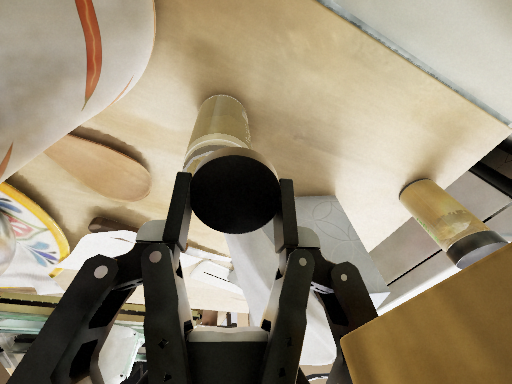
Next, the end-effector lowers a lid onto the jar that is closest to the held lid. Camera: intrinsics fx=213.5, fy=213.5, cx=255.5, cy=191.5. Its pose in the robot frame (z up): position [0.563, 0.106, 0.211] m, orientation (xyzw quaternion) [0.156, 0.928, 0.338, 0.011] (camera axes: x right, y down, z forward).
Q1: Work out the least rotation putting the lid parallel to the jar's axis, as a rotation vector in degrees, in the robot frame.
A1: [-10, 1, 0]

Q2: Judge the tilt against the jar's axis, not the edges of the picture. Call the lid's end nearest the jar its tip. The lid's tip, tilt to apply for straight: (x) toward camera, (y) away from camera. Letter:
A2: x

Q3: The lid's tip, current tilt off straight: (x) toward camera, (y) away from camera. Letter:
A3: y

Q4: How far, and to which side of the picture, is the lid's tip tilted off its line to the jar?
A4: 3.3° to the right

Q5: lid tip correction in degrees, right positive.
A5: -3.3

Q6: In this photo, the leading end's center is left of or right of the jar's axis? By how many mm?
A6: 10.5 mm right

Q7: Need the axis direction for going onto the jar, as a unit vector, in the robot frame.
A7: [0.00, 0.00, -1.00]

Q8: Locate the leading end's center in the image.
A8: [236, 187]

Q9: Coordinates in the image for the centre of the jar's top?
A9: [218, 183]

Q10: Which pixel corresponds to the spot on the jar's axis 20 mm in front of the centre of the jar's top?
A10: [216, 205]

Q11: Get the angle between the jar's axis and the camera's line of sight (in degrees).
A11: 36.9

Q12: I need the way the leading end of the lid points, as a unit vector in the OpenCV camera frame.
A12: [-0.04, -0.49, 0.87]

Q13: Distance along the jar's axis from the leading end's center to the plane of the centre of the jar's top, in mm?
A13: 6.3 mm

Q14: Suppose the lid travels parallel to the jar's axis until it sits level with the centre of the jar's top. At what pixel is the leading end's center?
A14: [236, 181]

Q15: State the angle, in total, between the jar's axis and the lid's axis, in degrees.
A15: 10.3
